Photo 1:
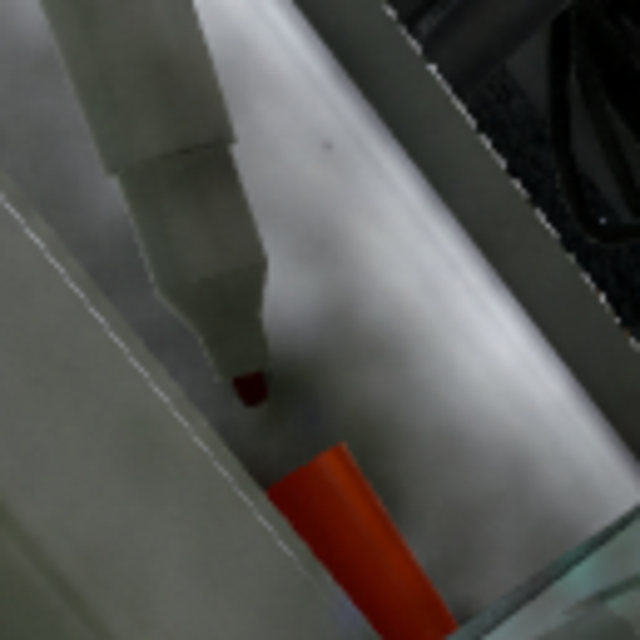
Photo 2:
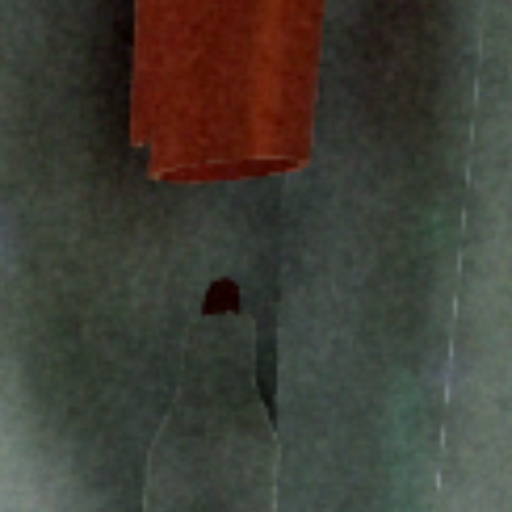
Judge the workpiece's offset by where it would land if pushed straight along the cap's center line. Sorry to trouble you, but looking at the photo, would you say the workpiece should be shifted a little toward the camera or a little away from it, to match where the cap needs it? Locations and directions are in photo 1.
away
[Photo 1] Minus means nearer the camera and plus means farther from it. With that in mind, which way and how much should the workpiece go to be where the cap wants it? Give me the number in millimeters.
+1.1 mm
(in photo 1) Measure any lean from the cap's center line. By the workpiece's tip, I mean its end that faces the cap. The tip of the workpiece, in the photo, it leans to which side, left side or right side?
left
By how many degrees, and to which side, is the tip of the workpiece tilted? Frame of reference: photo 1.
14.1° to the left
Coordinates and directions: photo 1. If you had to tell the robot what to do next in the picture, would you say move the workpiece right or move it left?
I'd say move it left.
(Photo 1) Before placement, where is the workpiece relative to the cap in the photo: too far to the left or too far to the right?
It's too far to the right.
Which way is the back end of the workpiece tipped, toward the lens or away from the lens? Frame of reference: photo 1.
Toward the lens
